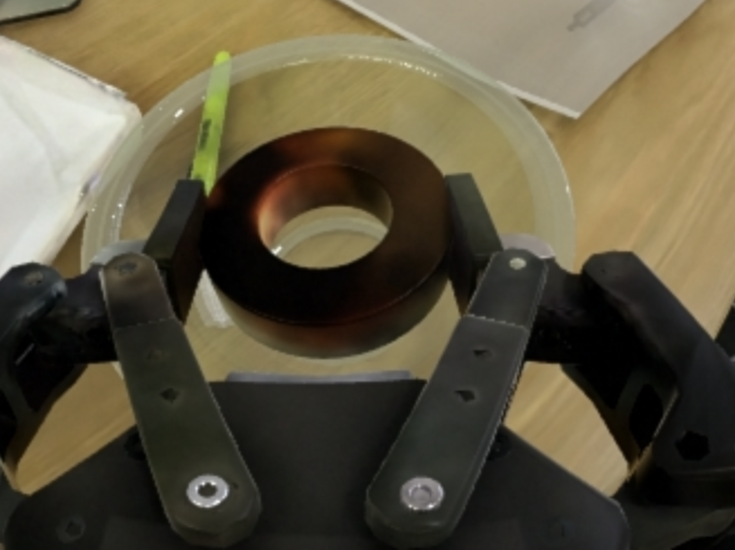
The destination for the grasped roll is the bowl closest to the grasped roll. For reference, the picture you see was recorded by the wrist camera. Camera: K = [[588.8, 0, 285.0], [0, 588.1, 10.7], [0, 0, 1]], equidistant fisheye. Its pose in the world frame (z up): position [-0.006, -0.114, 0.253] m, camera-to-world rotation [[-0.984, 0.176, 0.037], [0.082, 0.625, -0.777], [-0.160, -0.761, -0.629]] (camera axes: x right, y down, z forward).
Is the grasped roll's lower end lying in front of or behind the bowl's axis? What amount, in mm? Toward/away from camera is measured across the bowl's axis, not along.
33.7 mm in front
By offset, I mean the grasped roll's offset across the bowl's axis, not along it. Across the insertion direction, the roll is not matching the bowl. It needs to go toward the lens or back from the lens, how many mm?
Back from the lens, 33.7 mm.
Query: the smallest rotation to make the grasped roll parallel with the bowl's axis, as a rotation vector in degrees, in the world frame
[-9, 1, 0]
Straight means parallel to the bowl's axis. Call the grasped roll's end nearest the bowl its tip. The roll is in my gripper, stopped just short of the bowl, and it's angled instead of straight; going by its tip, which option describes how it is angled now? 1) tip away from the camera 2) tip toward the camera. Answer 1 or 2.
2
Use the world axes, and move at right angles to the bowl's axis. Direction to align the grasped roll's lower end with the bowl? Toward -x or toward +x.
+x
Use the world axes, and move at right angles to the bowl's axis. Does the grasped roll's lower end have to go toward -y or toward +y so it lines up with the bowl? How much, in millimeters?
33.7 mm -y
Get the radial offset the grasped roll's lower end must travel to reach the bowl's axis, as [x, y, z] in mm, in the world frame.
[1.2, -33.7, 0.0]
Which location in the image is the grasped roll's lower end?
[331, 254]
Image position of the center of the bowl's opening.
[323, 207]
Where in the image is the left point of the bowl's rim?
[112, 244]
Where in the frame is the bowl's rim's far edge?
[290, 57]
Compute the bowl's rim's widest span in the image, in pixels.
438
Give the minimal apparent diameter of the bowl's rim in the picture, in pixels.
370
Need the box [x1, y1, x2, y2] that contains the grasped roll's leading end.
[213, 169, 452, 360]
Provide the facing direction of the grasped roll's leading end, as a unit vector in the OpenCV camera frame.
[0.15, 0.85, 0.50]
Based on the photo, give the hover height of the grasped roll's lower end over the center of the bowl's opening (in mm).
29.2
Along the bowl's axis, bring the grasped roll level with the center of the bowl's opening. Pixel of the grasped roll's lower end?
[340, 293]
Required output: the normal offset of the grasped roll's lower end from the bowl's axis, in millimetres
33.7
